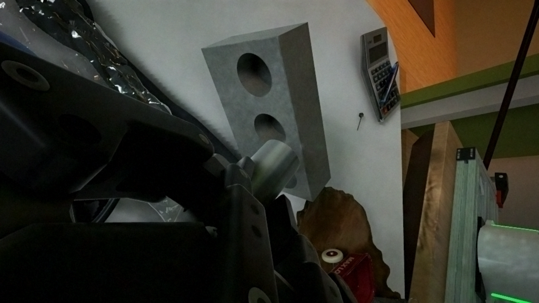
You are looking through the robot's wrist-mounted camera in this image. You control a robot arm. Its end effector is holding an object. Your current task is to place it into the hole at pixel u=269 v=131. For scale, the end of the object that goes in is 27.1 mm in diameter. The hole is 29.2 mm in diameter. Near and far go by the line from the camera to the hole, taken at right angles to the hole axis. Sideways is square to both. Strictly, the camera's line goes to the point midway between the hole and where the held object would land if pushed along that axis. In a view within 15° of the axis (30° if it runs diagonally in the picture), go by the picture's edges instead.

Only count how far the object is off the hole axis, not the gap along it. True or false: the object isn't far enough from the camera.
True
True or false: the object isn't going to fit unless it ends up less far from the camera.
False
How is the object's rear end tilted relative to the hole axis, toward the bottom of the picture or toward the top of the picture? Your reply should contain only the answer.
down
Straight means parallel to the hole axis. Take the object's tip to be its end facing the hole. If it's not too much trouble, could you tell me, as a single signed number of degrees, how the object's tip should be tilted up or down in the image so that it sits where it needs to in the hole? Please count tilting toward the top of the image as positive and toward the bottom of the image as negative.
-4°
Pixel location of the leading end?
(282, 155)
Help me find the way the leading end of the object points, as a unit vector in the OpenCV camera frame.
[0.58, -0.64, 0.50]
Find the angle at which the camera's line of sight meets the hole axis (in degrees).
51°
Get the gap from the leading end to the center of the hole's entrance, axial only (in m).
0.018 m
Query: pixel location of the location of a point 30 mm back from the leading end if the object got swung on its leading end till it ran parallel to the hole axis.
(252, 184)
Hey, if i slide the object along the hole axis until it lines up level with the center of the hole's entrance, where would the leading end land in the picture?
(296, 140)
